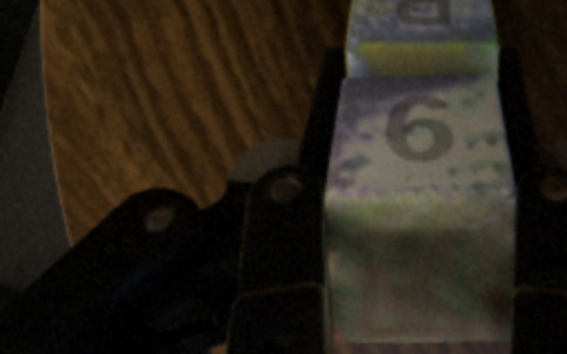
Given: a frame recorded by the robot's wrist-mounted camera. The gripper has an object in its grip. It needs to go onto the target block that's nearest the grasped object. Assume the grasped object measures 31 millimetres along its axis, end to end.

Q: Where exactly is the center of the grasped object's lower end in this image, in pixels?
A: x=420, y=138
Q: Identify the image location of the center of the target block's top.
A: x=422, y=108
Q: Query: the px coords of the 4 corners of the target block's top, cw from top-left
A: x=344, y=45, x=500, y=44, x=495, y=166, x=349, y=167
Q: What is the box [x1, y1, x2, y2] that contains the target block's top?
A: [344, 44, 500, 167]
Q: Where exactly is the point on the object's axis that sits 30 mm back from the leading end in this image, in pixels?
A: x=421, y=270
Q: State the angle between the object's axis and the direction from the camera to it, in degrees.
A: 39.2 degrees
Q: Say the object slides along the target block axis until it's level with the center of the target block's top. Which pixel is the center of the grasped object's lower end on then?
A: x=420, y=132
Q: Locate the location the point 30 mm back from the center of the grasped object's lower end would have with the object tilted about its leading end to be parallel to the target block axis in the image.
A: x=422, y=280
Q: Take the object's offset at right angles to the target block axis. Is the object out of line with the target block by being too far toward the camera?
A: No
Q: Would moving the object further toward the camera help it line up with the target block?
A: Yes
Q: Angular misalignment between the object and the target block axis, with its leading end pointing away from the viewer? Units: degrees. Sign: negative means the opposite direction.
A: 4.0
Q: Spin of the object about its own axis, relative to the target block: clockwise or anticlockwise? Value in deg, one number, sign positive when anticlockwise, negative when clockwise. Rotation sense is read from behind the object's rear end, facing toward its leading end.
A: 0.7
